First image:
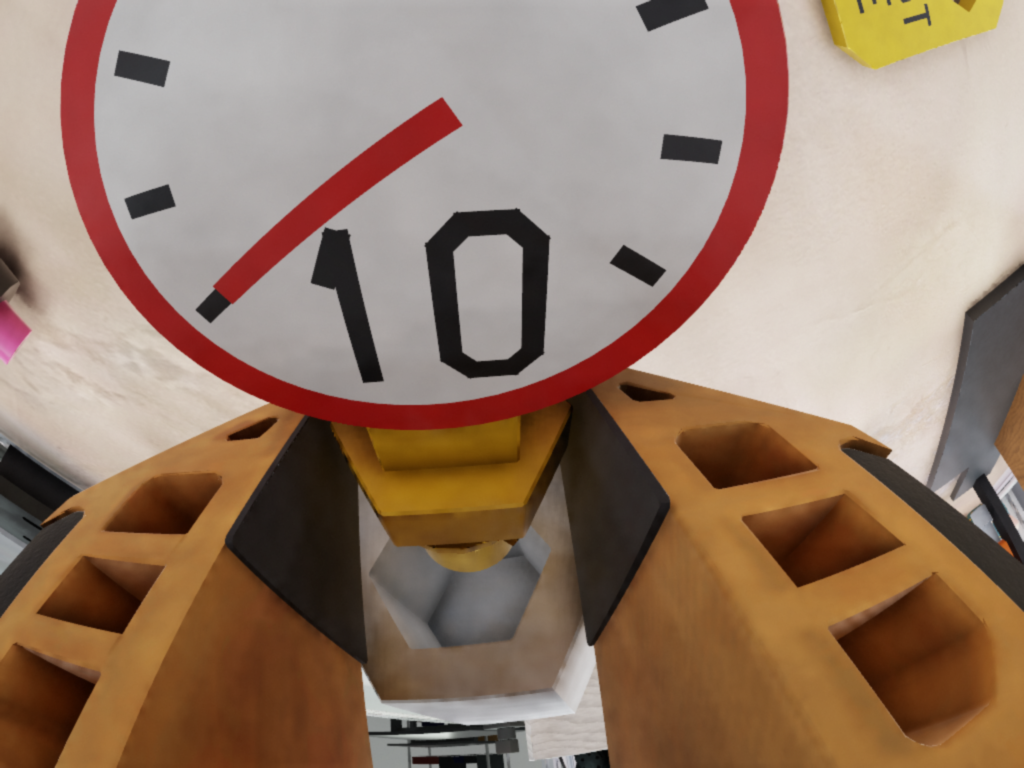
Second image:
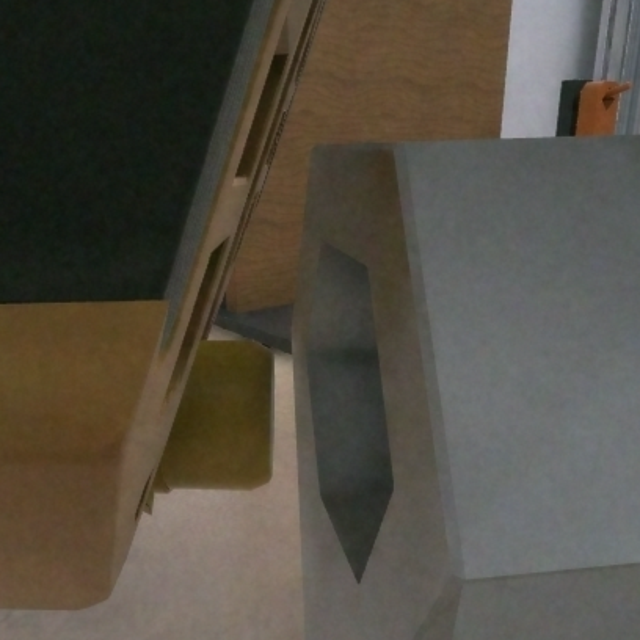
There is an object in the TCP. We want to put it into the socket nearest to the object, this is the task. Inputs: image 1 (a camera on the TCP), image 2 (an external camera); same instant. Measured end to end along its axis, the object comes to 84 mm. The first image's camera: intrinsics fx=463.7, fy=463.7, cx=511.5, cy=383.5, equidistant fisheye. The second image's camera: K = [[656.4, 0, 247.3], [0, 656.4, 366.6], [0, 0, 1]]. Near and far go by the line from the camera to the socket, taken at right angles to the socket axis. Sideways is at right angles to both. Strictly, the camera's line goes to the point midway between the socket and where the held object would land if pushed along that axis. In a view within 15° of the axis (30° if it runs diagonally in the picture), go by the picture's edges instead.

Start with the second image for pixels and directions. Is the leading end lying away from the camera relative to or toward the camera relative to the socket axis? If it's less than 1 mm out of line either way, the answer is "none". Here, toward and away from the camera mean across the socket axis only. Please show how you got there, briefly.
The second image: leading end at (272, 415), socket at (339, 404)
The first image: leading end at (469, 533), socket at (455, 564)
Let g be the gap along the axis, d the offset away from the second image's camera, and s the offset downward in the second image
s ≈ 0.7 mm
In the second image it looks 6.7 mm out along the axis: 0.97 g + 0.23 d = 6.7
In the first image it looks 4.6 mm across the axis (right is positive): 0.99 d + 0.13 s = 4.6
Solving: g = 5.8 mm, d = 4.6 mm
Answer: away
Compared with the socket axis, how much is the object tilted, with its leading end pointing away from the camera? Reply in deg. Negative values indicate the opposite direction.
-9
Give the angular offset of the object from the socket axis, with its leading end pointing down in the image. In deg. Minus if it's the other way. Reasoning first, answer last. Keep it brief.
Leading end at (272, 415)
10 mm back along its center line: (174, 413)
If it were straight, that would be at (172, 422)
The difference has a component of 9.0 px up in the image
At about 10.01 px/mm, that's 9.0 / 10.01 = 0.9 mm
Its back end leans asin(0.9 / 10) = 5° that way, so its leading end points down in the image
Answer: 5
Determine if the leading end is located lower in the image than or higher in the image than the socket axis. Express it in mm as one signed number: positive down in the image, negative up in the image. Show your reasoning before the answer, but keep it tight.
Leading end at (272, 415), socket at (339, 404)
Gap along the axis ≈ 5.8 mm
Pushed straight in, it lands at (329, 411)
Its miss has a component of 6.7 px down in the image
Scale that way ≈ 10.25 px/mm
Offset = 6.7 / 10.25 = 0.7 mm
Answer: 0.7
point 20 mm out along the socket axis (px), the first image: (414, 506)
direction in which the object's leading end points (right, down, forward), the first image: [0.00, 0.70, 0.71]
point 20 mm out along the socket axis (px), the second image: (124, 419)
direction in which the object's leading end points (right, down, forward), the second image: [1.00, 0.02, -0.06]
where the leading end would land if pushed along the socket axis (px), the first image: (477, 548)
